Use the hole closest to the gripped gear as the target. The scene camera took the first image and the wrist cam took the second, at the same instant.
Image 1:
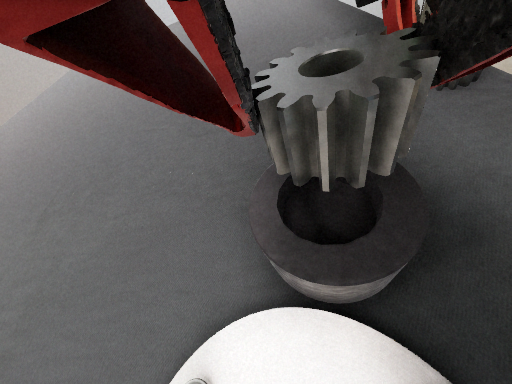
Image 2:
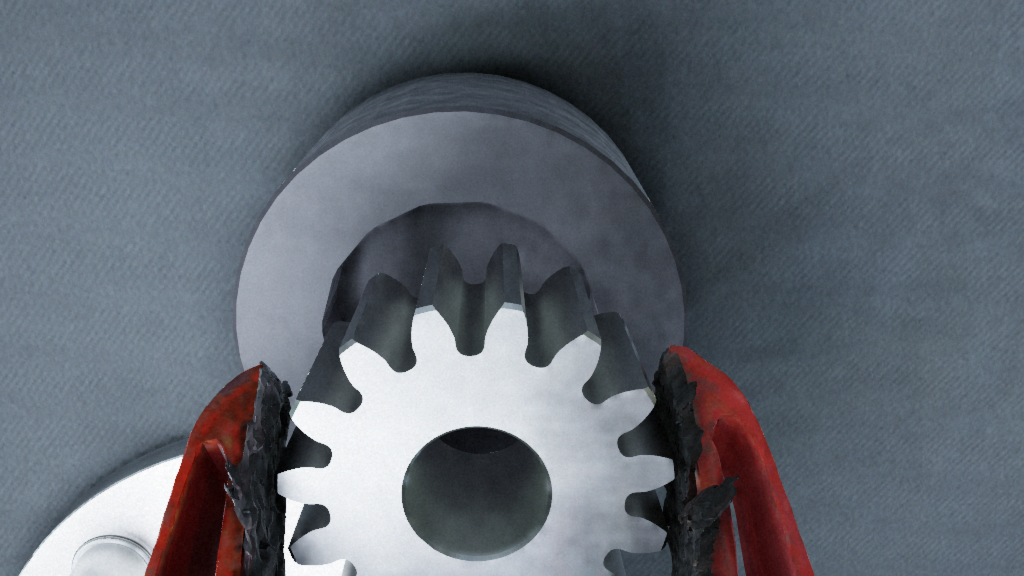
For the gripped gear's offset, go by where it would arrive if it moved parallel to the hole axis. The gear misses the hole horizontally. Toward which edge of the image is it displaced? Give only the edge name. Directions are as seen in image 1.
right
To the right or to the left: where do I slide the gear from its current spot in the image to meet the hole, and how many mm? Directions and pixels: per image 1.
To the left, 2 mm
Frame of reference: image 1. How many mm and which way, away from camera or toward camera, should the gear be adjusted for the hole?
3 mm toward the camera.
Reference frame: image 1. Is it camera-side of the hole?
No.
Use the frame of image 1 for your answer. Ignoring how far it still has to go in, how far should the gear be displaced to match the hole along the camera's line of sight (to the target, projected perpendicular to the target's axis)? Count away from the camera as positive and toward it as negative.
-3 mm
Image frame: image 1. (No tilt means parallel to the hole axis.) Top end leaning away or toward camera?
away
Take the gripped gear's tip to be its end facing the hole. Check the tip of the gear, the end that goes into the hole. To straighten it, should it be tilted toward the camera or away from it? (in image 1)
Away from it
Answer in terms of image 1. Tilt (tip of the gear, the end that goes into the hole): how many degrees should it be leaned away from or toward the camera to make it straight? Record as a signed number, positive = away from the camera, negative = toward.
3.2°
